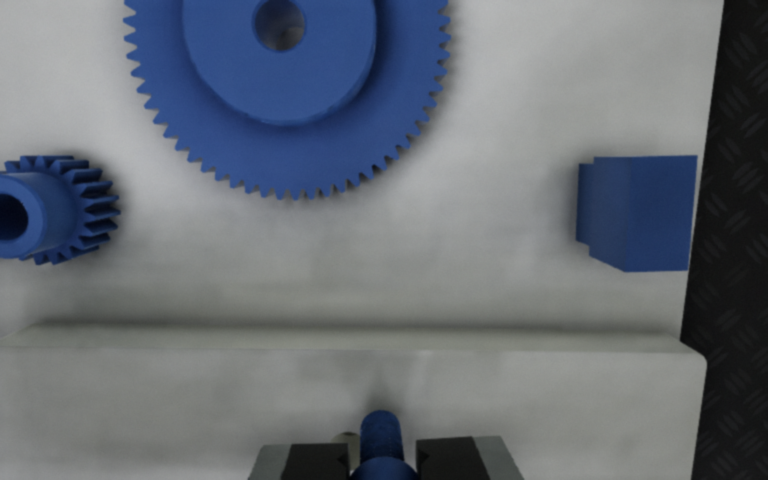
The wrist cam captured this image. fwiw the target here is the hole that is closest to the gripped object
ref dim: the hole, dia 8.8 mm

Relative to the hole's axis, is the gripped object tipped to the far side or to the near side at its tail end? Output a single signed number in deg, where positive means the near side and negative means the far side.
+1
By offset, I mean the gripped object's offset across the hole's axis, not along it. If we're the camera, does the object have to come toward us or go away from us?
away from us
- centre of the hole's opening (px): [348, 451]
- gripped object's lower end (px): [380, 427]
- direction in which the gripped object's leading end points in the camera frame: [-0.04, -0.16, 0.99]
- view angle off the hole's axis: 33°
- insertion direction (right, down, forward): [-0.03, -0.17, 0.99]
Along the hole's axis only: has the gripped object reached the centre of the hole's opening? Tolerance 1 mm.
no
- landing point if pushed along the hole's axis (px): [379, 419]
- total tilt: 1°
